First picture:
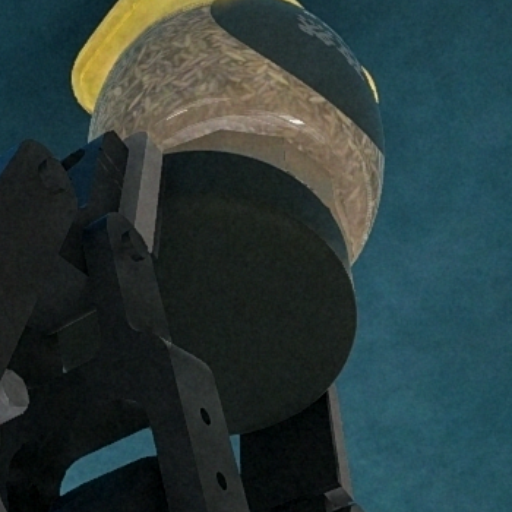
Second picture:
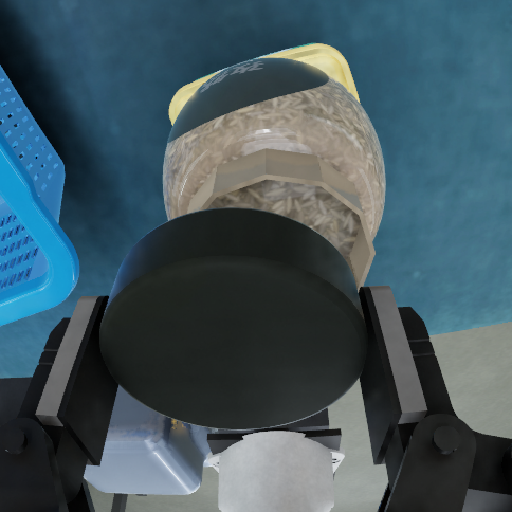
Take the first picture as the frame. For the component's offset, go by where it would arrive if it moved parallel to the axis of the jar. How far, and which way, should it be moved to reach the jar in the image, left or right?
7.2 mm right

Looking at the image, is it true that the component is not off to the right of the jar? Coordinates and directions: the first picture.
Yes

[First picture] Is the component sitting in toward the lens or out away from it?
in

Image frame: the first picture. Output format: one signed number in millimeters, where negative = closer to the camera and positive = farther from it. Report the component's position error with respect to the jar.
-9.0

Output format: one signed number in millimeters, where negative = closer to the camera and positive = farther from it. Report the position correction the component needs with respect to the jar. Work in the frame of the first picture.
9.0
